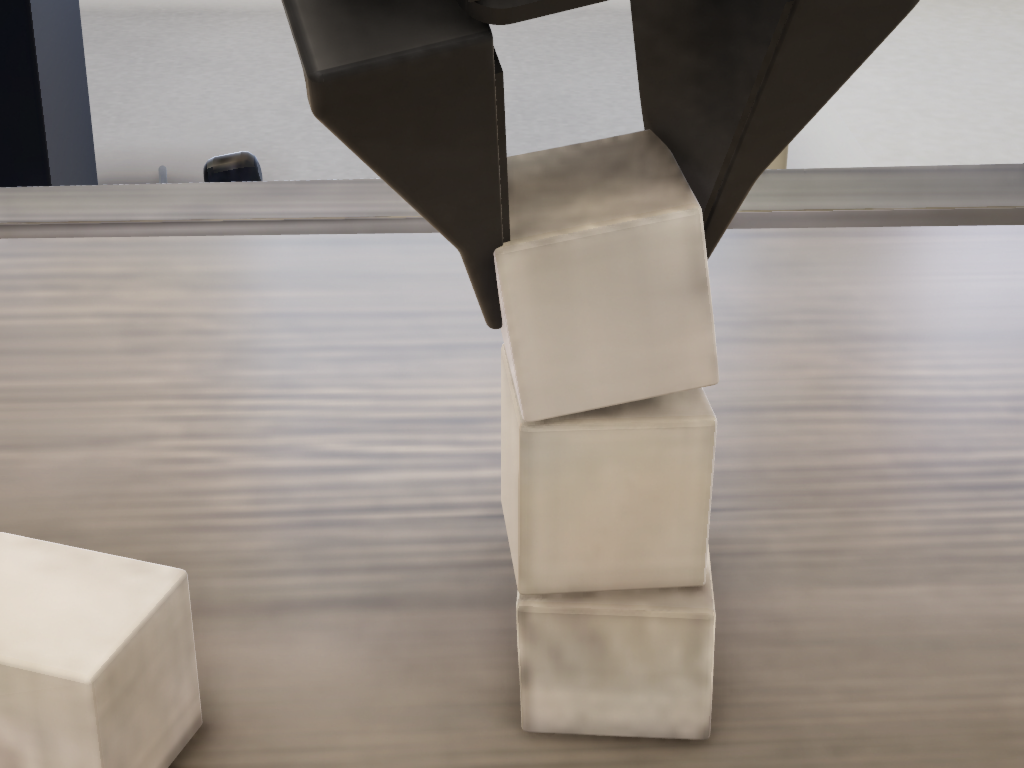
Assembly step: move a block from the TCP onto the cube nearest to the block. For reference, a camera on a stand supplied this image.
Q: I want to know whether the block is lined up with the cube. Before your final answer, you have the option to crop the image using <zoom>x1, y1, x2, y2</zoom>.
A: <zoom>330, 90, 750, 510</zoom>
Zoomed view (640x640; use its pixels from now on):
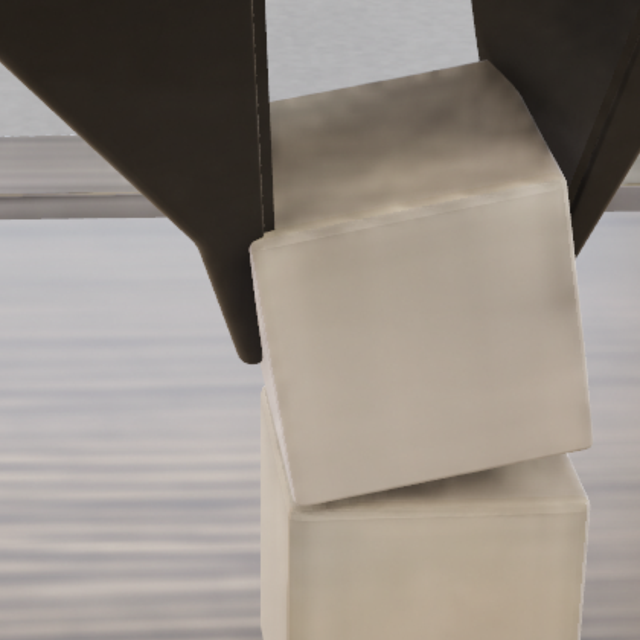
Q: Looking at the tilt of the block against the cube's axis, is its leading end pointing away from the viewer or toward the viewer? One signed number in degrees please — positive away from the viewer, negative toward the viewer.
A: 5
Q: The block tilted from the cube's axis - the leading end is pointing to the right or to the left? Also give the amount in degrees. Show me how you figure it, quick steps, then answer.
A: Leading end at [420, 404]
20 mm back along its center line: [396, 225]
If it were straight, that would be at [428, 216]
The difference has a component of 31.6 px to the left
At about 10.5 px/mm, that's 31.6 / 10.5 = 3.0 mm
Its upper end leans asin(3.0 / 20) = 9° that way, so its leading end points to the right
Answer: right, 9°
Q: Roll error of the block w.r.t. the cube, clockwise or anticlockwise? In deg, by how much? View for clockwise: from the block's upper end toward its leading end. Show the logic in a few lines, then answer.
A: Across its leading end, its midline runs from [276, 431] to [564, 376]
Matched to the cube, that would run from [275, 429] to [565, 378]
So it's rolled about 2° anticlockwise
Answer: anticlockwise, 2°
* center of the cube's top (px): [419, 436]
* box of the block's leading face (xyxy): [258, 308, 598, 509]
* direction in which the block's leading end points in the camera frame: [0.14, 0.84, 0.52]
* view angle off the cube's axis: 63°
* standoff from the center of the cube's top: 3.9 mm
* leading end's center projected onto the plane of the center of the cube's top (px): [419, 438]
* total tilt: 10°
